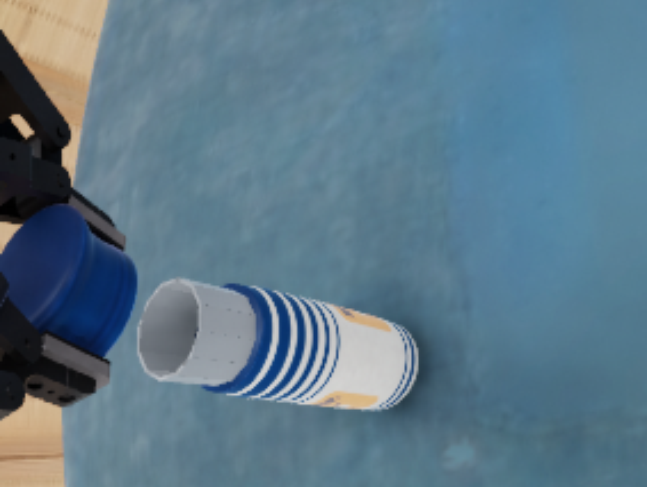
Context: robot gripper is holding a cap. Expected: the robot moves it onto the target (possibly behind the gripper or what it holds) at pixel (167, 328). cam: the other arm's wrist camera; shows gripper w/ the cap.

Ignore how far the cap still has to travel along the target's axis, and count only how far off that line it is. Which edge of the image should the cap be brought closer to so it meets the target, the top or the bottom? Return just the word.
bottom

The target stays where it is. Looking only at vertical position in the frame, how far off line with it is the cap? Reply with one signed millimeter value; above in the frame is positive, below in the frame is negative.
+2.5 mm

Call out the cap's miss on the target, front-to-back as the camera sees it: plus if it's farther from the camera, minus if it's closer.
+3.2 mm

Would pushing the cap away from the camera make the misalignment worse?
Yes

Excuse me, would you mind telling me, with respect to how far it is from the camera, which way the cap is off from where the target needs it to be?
Too far from the camera

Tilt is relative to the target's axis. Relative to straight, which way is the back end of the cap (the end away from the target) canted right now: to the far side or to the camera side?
Camera side

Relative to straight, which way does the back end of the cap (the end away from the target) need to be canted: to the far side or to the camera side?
Far side

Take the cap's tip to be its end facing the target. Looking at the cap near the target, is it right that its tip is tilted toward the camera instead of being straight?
No

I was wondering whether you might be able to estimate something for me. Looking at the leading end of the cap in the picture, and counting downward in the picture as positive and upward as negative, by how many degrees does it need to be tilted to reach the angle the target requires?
-16°

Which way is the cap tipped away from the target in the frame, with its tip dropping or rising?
dropping
